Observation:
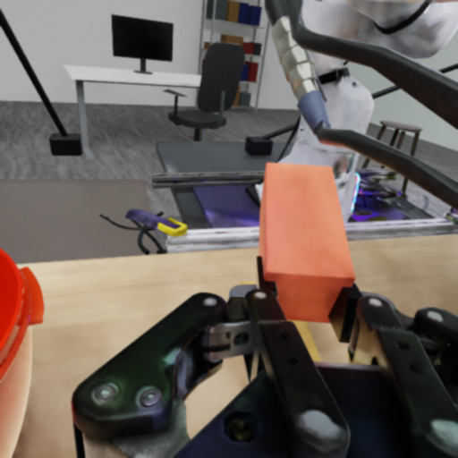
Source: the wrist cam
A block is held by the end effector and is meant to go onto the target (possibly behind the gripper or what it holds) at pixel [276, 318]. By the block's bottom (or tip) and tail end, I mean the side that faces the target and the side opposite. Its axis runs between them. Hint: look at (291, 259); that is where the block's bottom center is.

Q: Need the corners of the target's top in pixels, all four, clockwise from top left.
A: (240, 280), (292, 281), (325, 369), (254, 368)
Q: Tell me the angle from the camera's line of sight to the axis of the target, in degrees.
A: 48°
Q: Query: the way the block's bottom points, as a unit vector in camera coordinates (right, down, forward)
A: [-0.02, 0.70, 0.72]
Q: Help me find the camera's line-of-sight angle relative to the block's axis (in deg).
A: 41°
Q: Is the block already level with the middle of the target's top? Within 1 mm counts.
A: No
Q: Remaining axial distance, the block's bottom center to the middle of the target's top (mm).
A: 45.2 mm
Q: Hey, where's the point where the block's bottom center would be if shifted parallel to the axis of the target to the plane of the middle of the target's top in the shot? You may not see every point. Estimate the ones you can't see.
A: (277, 318)
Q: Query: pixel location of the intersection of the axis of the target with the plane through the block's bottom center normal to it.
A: (291, 258)
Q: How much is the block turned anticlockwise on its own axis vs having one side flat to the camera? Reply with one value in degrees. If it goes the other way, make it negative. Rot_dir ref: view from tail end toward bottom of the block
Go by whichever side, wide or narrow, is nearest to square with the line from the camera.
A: 13
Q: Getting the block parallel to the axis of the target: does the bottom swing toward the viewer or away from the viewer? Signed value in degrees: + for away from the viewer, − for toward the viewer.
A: -17
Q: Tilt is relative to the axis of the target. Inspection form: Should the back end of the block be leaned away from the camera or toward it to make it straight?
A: The back end should be leaned 17° away from the camera.
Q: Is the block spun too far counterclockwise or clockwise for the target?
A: Clockwise
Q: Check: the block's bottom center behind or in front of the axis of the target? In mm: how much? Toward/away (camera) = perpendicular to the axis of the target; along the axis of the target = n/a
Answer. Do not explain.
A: In front, 0.4 mm
